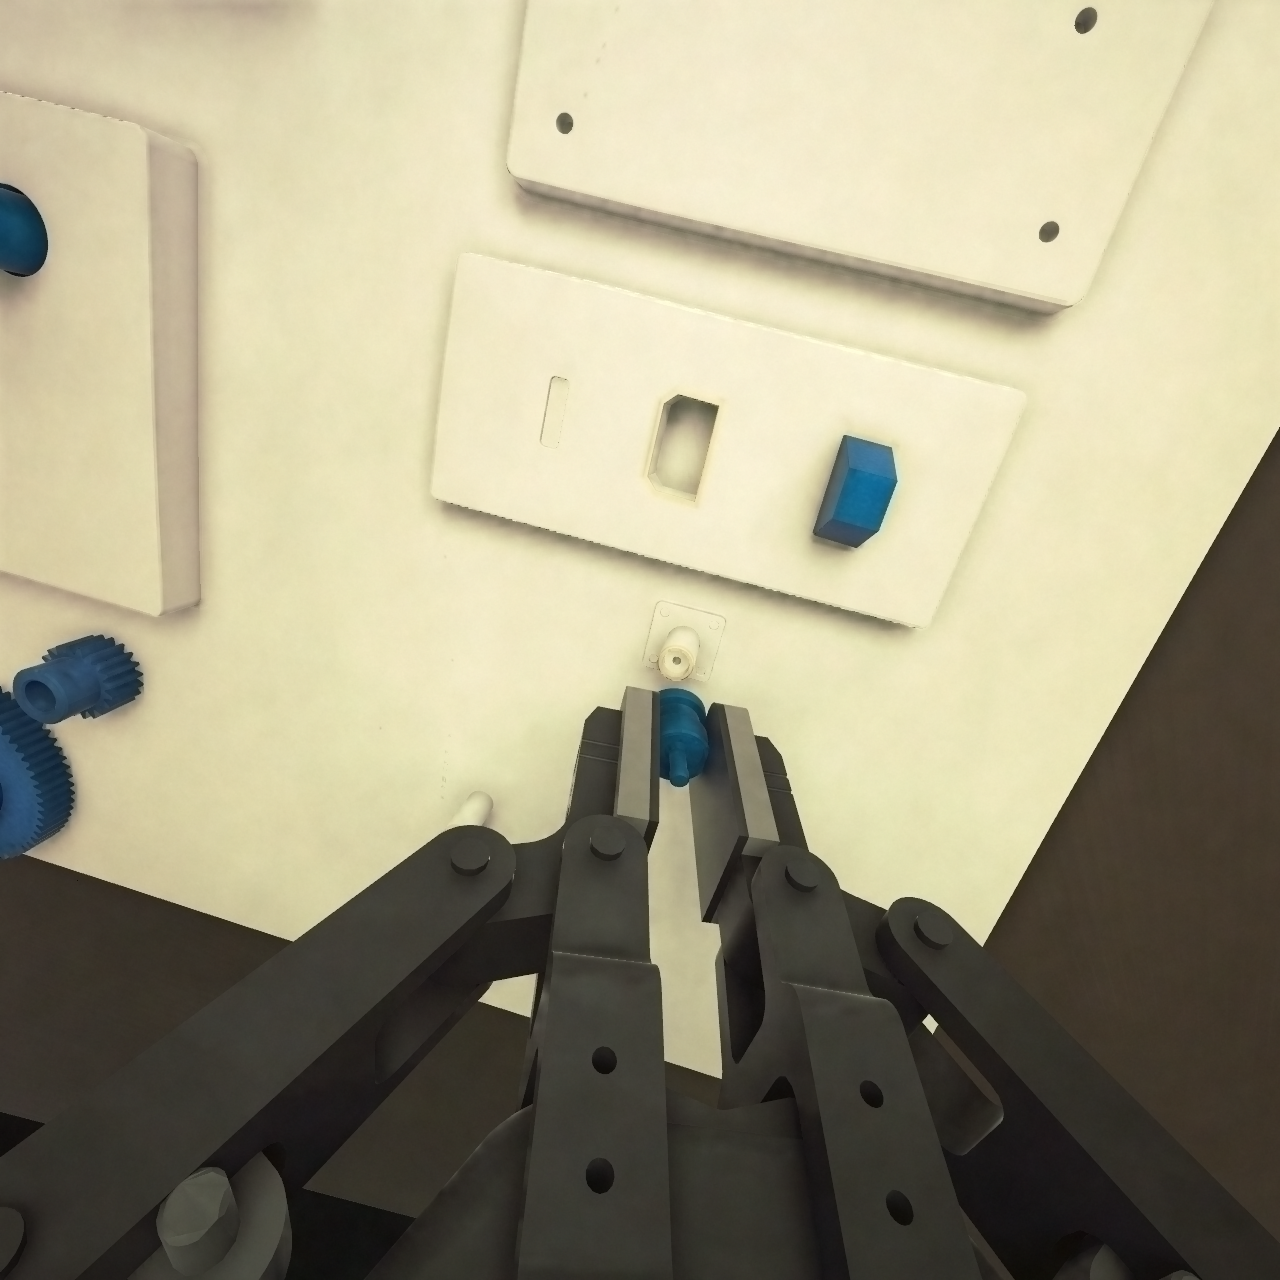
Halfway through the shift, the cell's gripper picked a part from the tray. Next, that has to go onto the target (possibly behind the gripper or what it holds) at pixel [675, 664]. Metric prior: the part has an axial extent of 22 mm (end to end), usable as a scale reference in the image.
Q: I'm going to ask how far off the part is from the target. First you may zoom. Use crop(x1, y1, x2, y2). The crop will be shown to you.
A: crop(560, 600, 770, 810)
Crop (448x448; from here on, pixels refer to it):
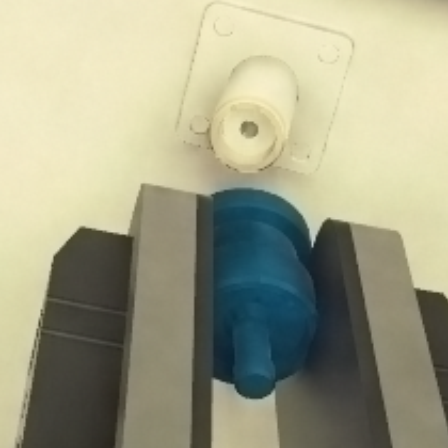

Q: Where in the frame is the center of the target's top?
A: (247, 137)

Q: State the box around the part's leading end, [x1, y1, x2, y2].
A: [174, 184, 309, 291]

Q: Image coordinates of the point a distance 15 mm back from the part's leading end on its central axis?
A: (249, 335)

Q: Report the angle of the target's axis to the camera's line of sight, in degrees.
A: 22

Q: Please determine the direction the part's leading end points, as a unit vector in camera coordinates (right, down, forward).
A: [0.00, -0.50, 0.86]

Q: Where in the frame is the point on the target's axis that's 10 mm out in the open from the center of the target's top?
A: (237, 173)

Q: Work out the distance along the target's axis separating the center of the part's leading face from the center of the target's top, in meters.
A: 0.004

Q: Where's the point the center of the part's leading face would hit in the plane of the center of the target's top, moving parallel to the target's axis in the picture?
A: (246, 221)

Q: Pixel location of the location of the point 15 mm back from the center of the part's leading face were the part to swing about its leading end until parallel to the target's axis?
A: (226, 308)

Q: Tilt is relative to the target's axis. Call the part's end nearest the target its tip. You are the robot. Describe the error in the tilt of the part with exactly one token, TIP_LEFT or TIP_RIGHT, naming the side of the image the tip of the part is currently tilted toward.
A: TIP_LEFT

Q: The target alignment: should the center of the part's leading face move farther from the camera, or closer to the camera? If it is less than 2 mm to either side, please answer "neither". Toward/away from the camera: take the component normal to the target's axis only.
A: Closer

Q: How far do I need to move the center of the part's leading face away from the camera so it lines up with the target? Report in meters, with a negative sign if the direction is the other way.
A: -0.009

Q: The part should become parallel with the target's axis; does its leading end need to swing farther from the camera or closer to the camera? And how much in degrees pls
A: 10 deg farther

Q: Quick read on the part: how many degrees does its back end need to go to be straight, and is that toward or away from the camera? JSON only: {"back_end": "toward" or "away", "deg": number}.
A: {"back_end": "toward", "deg": 10}
